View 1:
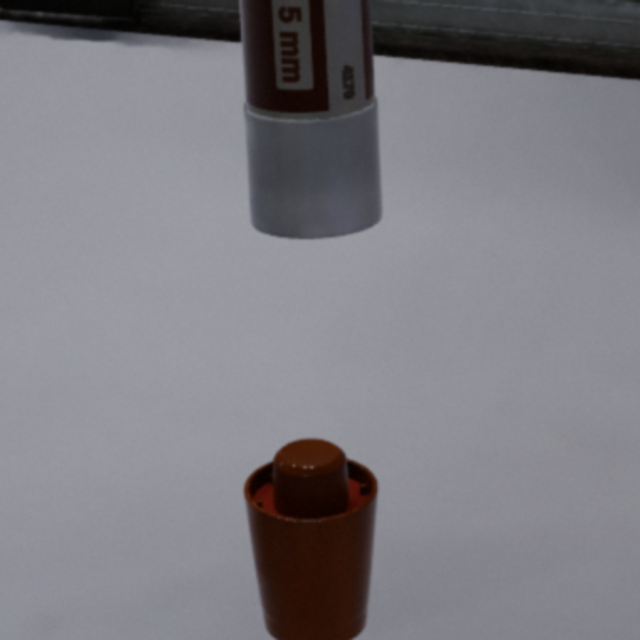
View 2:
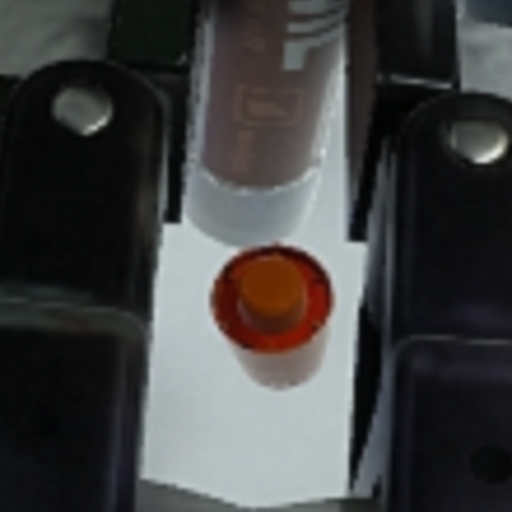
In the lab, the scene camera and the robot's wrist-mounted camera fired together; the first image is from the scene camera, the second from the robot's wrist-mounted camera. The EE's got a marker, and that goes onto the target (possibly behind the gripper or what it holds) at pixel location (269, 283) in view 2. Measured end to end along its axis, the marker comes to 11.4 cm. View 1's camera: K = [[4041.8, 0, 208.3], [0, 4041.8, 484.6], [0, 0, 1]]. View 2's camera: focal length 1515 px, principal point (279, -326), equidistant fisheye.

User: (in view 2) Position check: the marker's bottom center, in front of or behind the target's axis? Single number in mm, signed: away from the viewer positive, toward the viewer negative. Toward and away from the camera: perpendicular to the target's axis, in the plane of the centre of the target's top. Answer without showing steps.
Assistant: -2.0

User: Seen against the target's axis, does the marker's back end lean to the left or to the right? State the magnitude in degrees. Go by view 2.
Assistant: Right, 8.4°

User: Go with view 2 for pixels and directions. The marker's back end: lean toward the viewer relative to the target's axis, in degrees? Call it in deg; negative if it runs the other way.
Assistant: 2.8

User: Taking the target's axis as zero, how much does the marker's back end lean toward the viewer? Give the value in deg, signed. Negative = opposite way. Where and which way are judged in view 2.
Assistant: 2.8

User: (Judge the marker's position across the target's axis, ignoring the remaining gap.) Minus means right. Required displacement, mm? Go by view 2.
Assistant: -0.7 mm

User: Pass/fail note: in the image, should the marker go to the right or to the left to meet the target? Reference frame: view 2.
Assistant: To the right

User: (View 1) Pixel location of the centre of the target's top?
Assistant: (309, 452)

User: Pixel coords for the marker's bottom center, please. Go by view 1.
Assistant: (316, 219)

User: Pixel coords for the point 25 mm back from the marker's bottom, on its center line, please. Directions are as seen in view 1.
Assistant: (306, 40)

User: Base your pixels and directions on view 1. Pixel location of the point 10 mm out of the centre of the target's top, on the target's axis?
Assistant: (307, 390)

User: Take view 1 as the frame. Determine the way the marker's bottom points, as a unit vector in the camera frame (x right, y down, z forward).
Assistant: [0.06, 0.93, 0.36]

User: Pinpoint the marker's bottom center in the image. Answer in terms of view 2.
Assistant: (246, 187)

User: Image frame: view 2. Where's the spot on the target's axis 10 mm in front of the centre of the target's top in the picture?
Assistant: (264, 256)

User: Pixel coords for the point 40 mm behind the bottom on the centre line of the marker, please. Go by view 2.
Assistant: (271, 25)

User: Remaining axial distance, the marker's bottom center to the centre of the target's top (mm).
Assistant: 36.1 mm

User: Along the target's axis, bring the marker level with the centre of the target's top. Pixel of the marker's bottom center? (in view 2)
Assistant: (266, 295)

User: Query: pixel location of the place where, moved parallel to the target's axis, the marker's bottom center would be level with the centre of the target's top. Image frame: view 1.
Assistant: (324, 451)

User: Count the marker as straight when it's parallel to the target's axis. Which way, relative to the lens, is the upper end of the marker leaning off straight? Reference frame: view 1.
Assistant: Away from the lens

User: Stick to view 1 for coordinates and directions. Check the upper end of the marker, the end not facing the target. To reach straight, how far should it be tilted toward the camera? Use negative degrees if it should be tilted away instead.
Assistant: 8.8°
